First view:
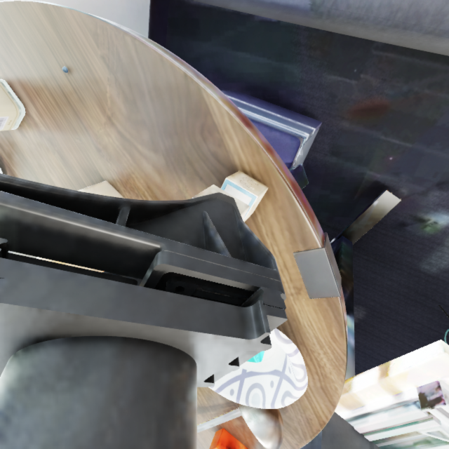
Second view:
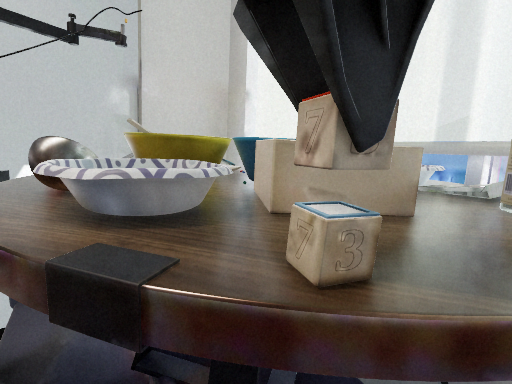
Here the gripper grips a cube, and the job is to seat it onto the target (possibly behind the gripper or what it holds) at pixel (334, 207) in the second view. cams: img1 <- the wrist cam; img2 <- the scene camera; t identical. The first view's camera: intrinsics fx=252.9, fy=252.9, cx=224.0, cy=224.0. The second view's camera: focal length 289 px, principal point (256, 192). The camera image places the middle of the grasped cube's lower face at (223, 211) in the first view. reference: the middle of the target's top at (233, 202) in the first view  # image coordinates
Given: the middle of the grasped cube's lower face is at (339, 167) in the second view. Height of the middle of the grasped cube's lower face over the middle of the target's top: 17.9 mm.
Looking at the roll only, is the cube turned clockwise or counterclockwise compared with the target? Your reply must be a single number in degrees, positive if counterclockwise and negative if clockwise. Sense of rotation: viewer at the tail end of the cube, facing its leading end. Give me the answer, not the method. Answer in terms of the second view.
1
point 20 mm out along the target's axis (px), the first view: (222, 212)
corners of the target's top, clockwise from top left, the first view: (225, 178), (256, 197), (240, 225), (211, 207)
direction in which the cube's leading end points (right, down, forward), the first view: [0.39, -0.44, 0.81]
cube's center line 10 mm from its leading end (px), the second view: (340, 144)
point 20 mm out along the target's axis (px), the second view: (338, 162)
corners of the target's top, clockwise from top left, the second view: (292, 201), (340, 200), (383, 213), (327, 216)
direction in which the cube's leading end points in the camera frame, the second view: [-0.02, 0.99, 0.14]
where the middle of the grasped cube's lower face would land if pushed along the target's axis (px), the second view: (335, 207)
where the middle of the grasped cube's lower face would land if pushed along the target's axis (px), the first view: (232, 202)
